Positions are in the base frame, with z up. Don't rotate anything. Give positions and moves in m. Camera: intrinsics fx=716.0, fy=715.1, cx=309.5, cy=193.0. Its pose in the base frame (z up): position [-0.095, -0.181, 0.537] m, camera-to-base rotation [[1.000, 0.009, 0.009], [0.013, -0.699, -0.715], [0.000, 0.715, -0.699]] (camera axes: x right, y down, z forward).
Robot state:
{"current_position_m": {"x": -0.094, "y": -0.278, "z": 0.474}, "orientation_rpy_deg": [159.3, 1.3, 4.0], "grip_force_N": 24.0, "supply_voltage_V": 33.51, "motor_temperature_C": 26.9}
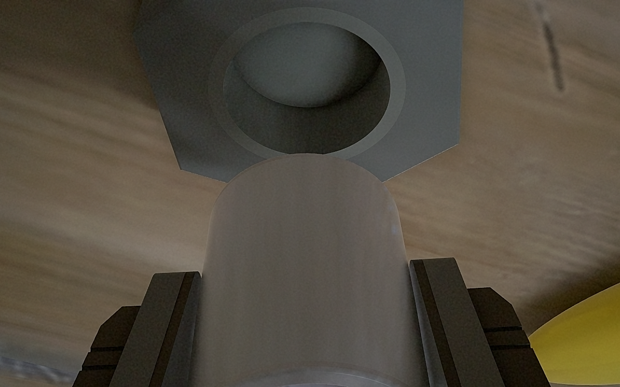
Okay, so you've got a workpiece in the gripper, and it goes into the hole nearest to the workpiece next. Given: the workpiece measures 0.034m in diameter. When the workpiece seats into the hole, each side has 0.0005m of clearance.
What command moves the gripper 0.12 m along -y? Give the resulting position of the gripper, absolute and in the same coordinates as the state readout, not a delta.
{"x": -0.094, "y": -0.398, "z": 0.474}
